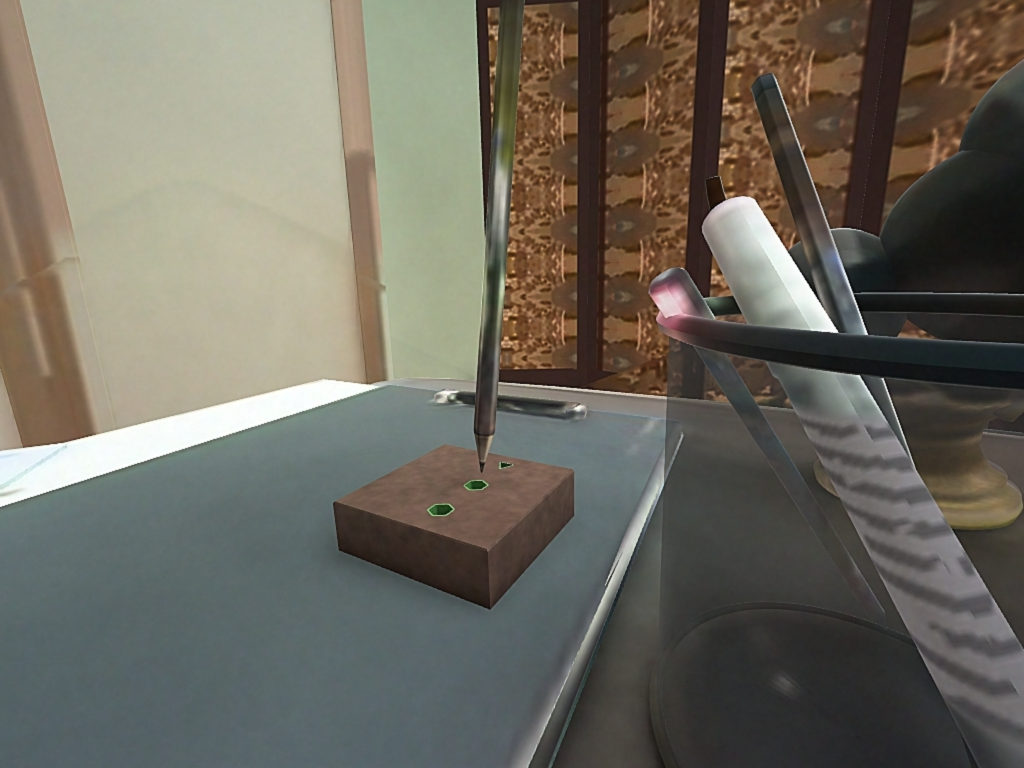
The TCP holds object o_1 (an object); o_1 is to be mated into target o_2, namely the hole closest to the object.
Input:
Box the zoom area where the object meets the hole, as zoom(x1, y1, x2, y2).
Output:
zoom(430, 380, 570, 520)
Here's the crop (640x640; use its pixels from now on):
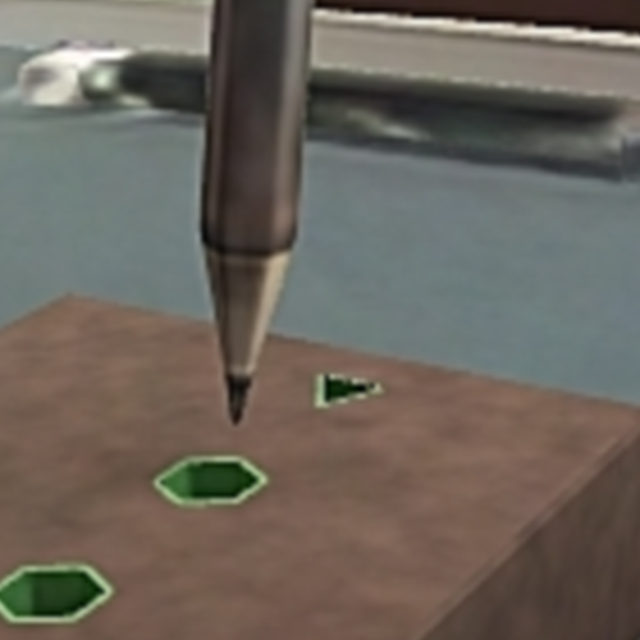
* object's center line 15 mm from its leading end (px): (248, 229)
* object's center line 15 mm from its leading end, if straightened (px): (227, 234)
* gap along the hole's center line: 5 mm
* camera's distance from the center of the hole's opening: 17.3 cm
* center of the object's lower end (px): (235, 422)
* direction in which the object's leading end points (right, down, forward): [-0.07, 0.99, 0.14]

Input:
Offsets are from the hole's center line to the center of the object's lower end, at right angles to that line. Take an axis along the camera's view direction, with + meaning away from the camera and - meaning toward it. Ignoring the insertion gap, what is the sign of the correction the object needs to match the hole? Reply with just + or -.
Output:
+

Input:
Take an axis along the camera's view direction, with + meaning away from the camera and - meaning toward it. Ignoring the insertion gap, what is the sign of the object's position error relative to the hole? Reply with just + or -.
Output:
-
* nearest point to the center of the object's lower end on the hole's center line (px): (207, 417)
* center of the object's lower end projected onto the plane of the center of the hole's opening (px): (238, 486)
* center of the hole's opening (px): (210, 480)

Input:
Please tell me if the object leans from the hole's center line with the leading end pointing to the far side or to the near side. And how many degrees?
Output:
5° to the near side

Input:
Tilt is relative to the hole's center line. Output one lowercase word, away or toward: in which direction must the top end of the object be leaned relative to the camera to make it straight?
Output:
toward
